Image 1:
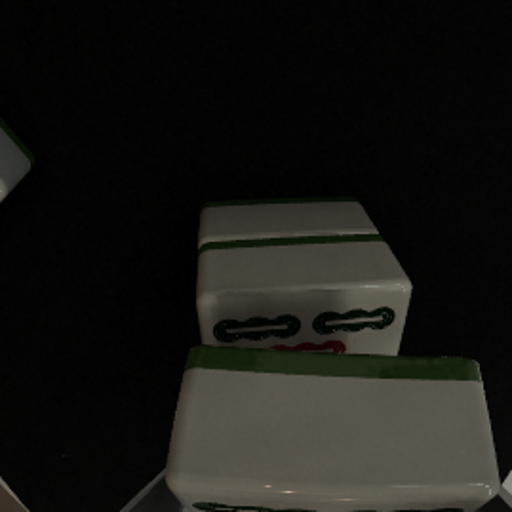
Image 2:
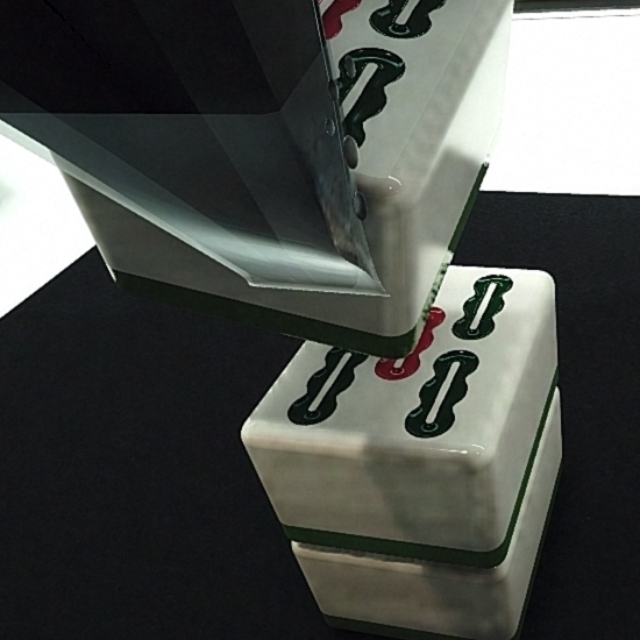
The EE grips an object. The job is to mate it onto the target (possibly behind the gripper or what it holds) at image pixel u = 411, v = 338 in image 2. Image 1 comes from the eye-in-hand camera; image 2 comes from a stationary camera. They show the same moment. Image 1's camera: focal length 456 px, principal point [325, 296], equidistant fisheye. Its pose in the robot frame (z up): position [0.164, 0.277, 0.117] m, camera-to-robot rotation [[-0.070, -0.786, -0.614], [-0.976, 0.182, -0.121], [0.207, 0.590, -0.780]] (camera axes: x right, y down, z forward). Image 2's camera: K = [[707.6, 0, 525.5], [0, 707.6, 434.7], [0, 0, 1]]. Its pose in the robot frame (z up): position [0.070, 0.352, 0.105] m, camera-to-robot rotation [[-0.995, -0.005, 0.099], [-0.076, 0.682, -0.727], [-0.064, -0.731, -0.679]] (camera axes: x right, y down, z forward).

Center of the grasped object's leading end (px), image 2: [333, 204]
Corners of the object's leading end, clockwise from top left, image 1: [186, 339], [483, 354], [426, 440], [214, 432]

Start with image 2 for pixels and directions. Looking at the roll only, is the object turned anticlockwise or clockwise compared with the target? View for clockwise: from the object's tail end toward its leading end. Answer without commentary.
Anticlockwise

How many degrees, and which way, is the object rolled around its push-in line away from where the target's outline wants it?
2° counterclockwise.
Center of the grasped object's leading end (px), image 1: [328, 402]

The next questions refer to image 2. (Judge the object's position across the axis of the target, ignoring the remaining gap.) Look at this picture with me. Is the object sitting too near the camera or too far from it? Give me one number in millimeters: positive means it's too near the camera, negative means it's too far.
-2.9 mm

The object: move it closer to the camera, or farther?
Closer
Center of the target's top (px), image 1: [307, 352]
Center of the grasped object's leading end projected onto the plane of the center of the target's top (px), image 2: [367, 335]

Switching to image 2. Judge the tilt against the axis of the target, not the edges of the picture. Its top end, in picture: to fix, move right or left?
left

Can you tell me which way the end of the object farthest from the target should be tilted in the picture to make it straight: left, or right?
Left
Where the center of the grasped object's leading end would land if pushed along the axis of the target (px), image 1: [308, 329]
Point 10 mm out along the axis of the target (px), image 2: [398, 275]

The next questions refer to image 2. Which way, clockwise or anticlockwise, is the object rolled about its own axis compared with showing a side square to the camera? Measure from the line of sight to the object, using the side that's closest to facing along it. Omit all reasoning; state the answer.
Clockwise
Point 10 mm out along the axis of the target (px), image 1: [316, 386]
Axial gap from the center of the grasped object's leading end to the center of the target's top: 19.7 mm

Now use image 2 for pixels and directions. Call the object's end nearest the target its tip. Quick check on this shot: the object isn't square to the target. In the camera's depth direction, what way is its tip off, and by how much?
Away from the camera, 16°

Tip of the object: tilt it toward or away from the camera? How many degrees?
Toward, 16°
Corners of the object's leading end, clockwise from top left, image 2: [276, 79], [504, 134], [409, 370], [108, 296]
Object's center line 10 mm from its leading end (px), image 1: [328, 456]

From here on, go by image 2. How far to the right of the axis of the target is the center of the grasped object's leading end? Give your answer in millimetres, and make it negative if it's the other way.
-5.9

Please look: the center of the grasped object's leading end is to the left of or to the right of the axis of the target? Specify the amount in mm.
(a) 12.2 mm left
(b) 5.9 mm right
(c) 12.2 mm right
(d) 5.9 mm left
d
